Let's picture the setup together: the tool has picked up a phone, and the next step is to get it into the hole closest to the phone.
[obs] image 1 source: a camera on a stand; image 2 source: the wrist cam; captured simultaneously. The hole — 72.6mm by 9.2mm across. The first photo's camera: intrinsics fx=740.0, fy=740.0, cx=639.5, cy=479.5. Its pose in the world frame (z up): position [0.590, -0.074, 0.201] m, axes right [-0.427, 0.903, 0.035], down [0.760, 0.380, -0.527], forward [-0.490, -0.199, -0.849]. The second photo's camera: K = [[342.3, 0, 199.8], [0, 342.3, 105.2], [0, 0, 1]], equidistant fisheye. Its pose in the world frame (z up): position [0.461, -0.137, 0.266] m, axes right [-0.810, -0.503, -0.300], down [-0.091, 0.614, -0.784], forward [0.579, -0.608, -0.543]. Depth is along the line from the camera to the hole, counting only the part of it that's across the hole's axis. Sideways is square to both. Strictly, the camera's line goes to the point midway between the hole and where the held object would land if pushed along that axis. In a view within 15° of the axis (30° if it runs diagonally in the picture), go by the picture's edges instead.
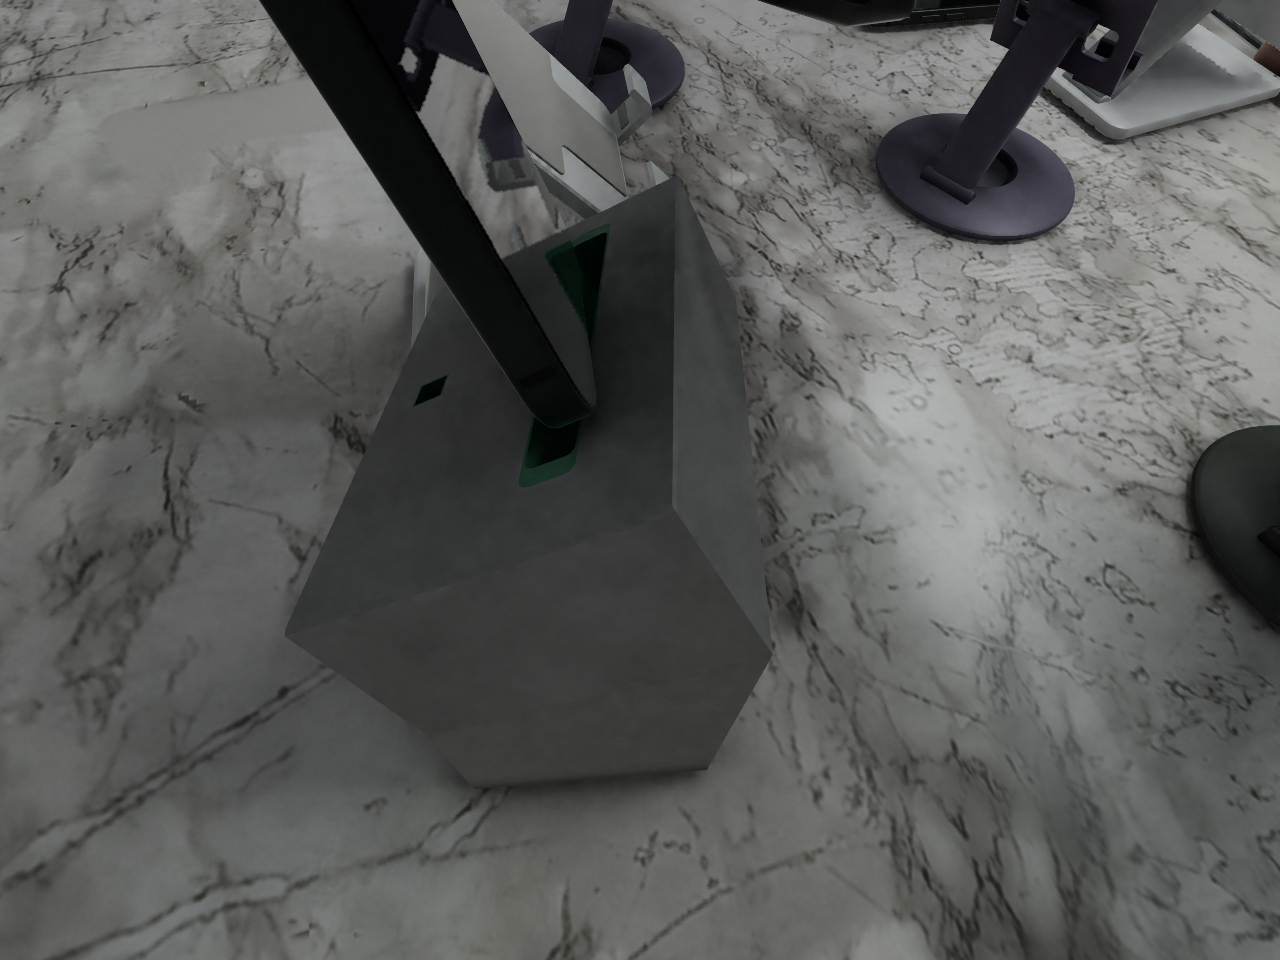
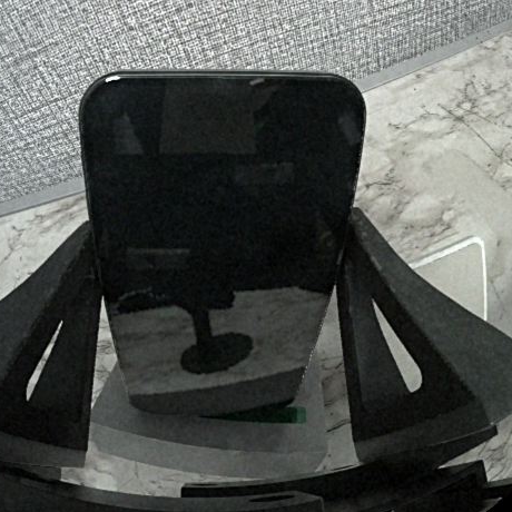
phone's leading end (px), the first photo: (570, 332)
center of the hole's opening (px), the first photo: (572, 329)
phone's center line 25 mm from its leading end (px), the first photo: (501, 210)
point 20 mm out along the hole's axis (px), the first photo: (513, 239)
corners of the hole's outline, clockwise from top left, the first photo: (571, 247), (607, 230), (574, 453), (522, 471)
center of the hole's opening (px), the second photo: (216, 411)
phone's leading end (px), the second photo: (212, 410)
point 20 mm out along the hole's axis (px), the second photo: (218, 388)
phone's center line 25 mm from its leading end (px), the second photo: (214, 384)
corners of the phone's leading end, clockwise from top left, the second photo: (146, 401), (276, 398), (279, 411), (145, 414)
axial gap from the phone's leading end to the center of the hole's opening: 0.7 mm
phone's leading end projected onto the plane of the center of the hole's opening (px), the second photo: (212, 410)
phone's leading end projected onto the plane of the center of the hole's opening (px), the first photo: (571, 335)

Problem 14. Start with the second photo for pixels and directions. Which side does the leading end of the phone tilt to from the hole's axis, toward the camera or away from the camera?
away

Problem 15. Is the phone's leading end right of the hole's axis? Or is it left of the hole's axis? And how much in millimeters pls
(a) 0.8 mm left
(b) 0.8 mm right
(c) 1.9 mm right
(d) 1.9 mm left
d

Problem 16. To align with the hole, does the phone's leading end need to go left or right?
right

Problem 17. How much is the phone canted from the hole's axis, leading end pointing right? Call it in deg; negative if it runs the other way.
0

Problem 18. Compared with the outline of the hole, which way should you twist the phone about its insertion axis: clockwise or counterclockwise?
Twist it clockwise.

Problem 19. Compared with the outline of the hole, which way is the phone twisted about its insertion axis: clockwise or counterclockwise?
It's twisted counterclockwise.
